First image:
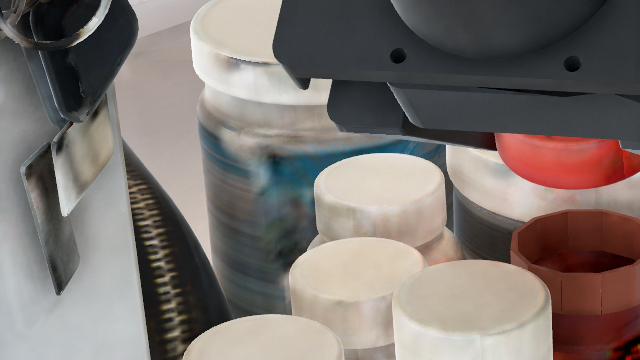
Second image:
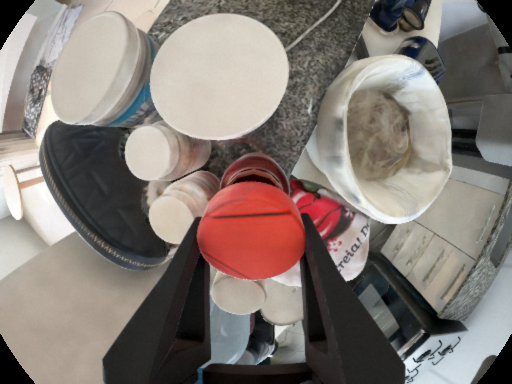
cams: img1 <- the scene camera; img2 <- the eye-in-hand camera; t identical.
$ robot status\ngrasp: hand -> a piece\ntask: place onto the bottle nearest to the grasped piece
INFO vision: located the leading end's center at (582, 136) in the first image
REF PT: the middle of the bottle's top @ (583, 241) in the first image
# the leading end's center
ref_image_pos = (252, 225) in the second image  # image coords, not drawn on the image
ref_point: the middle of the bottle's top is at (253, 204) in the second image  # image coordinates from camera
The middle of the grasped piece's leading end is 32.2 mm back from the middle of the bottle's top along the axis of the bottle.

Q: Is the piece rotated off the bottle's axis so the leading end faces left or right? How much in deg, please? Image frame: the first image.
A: right, 4 degrees
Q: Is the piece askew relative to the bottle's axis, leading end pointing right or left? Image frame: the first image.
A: right
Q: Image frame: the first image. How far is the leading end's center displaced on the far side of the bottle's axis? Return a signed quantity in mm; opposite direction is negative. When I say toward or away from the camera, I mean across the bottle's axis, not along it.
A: -0.6
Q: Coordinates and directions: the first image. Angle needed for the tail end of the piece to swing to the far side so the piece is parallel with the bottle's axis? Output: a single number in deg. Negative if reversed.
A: 14
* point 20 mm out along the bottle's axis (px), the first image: (582, 176)
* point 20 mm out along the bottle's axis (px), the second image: (252, 215)
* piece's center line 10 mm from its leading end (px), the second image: (251, 238)
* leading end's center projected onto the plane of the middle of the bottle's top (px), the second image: (253, 204)
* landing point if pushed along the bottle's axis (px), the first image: (584, 242)
